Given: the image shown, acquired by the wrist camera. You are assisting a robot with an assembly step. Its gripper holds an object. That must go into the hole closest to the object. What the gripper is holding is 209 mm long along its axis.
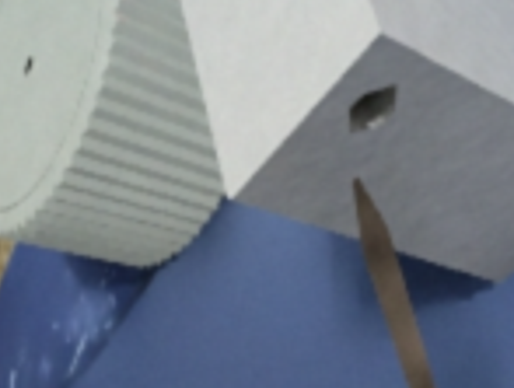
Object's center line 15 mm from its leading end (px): (384, 270)
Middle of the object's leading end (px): (355, 180)
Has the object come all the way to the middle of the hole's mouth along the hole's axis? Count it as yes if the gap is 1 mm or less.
No
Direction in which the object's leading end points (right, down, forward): [-0.28, -0.84, 0.47]
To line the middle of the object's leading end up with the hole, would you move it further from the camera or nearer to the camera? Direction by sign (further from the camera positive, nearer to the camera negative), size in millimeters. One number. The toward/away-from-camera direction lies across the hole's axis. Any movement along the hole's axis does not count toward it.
-6.9
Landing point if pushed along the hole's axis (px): (347, 155)
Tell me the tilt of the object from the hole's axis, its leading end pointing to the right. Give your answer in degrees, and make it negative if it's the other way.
0.0
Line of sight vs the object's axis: 50.4°
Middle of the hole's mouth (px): (372, 109)
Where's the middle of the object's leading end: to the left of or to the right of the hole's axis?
Left
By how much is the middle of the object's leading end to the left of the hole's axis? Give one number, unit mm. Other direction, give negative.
+5.0
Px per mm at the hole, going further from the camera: 5.4
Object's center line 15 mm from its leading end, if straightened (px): (385, 271)
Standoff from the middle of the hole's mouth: 4.4 mm
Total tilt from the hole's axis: 1.0°
